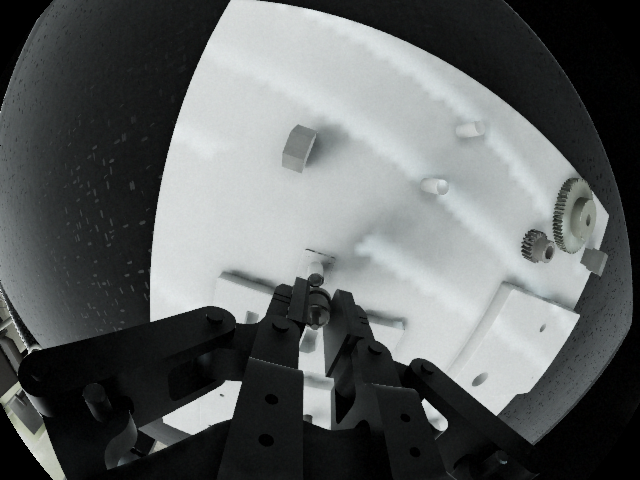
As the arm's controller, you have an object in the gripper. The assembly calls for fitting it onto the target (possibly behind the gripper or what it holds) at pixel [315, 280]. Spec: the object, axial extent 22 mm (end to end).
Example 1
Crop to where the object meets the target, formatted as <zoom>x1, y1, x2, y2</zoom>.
<zoom>270, 230, 370, 330</zoom>
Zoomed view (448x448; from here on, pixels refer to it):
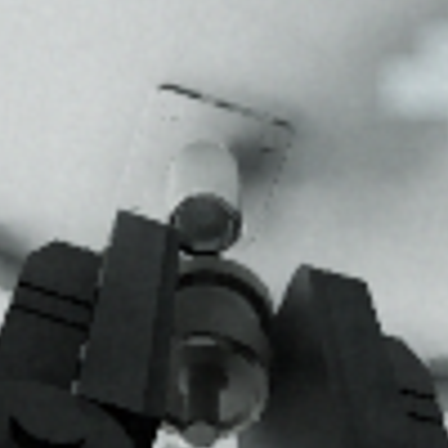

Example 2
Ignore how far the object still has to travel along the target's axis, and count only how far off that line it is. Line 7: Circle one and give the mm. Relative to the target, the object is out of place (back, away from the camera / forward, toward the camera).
Back, away from the camera, 9.4 mm

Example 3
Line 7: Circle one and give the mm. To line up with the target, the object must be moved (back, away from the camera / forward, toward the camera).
Forward, toward the camera, 9.4 mm

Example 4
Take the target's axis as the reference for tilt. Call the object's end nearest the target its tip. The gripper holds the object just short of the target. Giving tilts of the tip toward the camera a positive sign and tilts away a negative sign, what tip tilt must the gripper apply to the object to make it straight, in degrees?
-3°

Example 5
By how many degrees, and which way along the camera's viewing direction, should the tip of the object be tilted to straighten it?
3° away from the camera

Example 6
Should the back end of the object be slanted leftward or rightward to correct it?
It should be slanted rightward.

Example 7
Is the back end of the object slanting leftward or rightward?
It slants leftward.
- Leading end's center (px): (206, 311)
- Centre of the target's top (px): (204, 225)
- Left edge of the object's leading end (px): (139, 310)
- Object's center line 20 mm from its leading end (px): (201, 421)
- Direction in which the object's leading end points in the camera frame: [0.01, -0.32, 0.95]
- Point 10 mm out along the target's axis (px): (204, 267)
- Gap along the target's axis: 0.0023 m
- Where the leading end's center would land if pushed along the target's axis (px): (206, 301)
